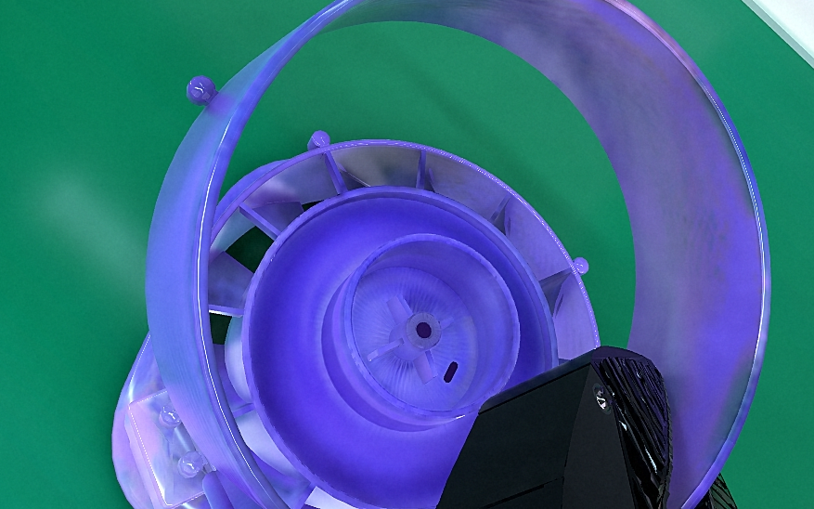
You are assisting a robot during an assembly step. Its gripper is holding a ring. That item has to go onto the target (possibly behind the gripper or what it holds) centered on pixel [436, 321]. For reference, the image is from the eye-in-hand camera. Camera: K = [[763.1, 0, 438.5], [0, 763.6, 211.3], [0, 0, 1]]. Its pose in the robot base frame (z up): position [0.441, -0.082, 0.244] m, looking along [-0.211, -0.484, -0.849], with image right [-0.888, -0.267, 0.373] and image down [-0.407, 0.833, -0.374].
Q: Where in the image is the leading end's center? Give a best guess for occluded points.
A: (427, 272)
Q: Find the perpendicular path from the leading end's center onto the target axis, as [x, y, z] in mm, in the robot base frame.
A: [-11.5, 2.5, 0.0]
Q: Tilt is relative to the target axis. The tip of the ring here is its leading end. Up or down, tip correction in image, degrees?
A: Down 18°
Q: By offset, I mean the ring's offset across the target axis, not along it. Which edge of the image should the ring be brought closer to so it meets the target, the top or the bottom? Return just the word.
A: bottom
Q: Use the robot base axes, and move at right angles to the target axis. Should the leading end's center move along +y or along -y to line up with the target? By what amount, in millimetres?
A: +y, 2.5 mm
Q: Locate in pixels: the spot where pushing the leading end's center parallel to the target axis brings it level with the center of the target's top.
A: (399, 296)
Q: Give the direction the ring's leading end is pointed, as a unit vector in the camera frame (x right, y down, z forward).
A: [-0.40, 0.06, 0.91]
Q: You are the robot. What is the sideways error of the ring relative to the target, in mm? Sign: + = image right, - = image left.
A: -10.3 mm
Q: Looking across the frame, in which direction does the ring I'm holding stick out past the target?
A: To the left.
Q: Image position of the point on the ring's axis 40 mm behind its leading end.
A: (507, 275)
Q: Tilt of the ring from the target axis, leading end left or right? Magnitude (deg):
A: left, 3°
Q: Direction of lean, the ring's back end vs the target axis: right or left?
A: right
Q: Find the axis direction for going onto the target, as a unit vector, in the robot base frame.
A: [0.00, 0.00, -1.00]
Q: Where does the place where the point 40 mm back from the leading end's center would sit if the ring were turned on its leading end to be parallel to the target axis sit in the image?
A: (500, 210)
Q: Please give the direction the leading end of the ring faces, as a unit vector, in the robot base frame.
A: [0.14, -0.28, -0.95]
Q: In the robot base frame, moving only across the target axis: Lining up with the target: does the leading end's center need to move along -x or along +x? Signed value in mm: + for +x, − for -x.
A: -11.5
